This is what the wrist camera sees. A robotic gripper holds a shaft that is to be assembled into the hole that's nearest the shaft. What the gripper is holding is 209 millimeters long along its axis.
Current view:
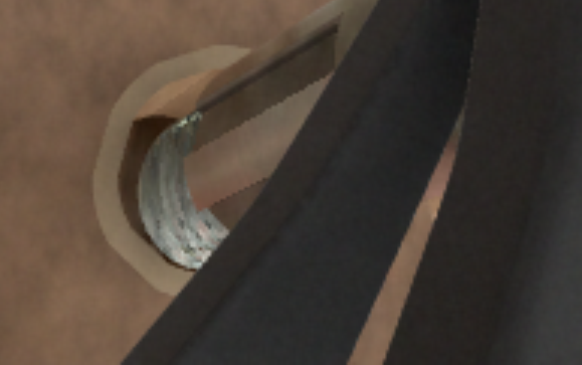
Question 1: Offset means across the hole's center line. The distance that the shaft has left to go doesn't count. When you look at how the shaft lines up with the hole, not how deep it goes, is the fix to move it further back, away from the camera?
Yes
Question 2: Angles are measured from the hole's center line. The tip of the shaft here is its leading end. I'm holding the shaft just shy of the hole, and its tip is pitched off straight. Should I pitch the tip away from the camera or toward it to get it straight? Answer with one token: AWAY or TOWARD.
AWAY
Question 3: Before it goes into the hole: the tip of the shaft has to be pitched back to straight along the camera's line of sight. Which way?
Away from the lens
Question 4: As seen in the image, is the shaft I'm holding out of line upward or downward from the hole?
downward
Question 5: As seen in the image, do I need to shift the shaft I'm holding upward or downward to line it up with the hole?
upward
